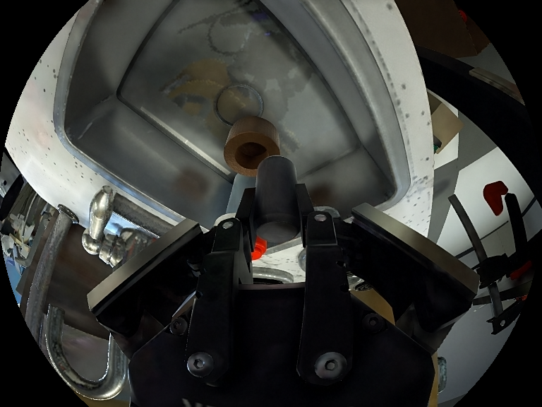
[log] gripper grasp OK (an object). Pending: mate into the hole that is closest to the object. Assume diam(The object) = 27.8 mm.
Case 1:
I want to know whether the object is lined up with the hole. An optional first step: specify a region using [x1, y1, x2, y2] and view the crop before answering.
[190, 100, 360, 270]
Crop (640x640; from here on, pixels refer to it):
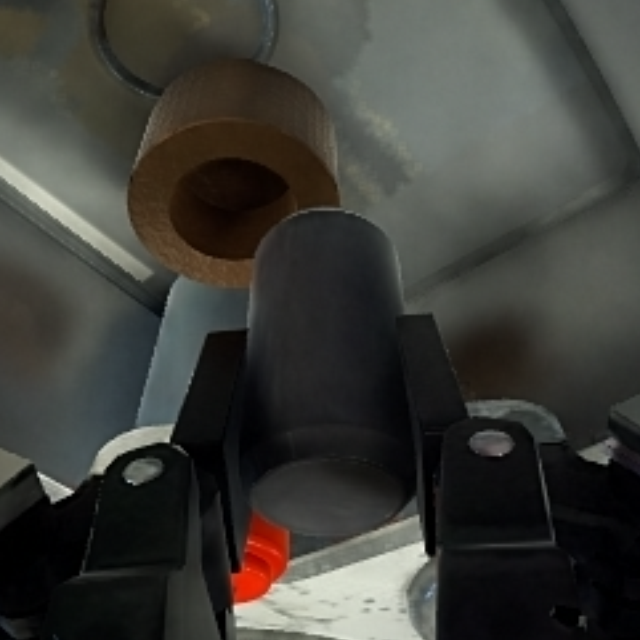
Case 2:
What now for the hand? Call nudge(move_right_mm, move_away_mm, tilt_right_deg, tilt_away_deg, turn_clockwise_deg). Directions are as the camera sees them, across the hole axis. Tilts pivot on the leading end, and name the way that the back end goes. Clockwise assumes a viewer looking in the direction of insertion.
nudge(-19.5, 5.6, 1, 1, 0)
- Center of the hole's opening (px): (232, 212)
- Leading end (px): (325, 255)
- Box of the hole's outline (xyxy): [168, 157, 297, 260]
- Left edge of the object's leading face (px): (261, 252)
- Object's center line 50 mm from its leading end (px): (328, 475)
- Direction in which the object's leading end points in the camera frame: [0.01, -0.77, 0.64]
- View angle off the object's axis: 39 degrees
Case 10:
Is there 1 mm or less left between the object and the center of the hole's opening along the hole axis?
No
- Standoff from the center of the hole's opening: 2.02 cm
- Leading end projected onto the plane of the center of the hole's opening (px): (323, 194)
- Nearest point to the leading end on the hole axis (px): (225, 273)
